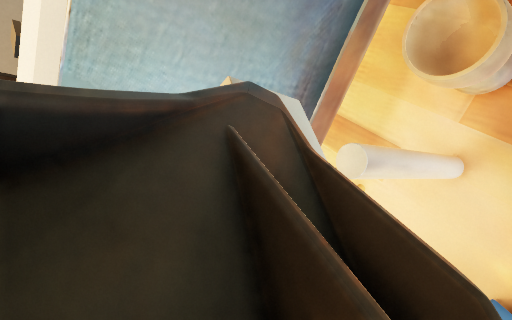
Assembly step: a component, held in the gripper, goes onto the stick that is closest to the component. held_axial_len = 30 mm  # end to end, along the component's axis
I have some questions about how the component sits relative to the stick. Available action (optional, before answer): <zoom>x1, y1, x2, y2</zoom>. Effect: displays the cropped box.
<zoom>190, 40, 390, 240</zoom>
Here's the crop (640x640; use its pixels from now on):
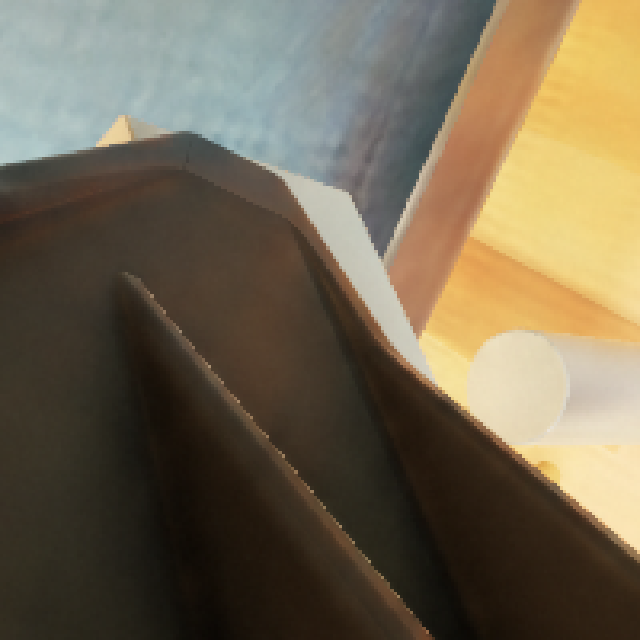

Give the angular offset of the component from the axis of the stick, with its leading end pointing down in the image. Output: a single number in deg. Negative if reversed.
+3

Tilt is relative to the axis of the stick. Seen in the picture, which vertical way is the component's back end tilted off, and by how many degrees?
Up, 3°

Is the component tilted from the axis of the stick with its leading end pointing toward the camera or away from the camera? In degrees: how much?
1° away

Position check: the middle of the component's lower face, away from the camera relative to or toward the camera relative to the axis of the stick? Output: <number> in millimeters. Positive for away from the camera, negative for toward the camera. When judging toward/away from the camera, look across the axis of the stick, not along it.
+3.0

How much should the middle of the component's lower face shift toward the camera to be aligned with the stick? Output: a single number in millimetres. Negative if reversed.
+3.0

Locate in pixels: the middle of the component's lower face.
[303, 372]

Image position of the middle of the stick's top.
[514, 386]

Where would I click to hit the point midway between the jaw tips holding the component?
[130, 275]

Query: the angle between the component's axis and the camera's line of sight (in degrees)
43

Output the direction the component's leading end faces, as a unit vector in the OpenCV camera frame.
[0.73, 0.10, 0.67]

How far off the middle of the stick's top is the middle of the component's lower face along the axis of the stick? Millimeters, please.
35.8 mm

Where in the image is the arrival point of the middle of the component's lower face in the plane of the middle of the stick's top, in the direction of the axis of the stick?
[494, 385]
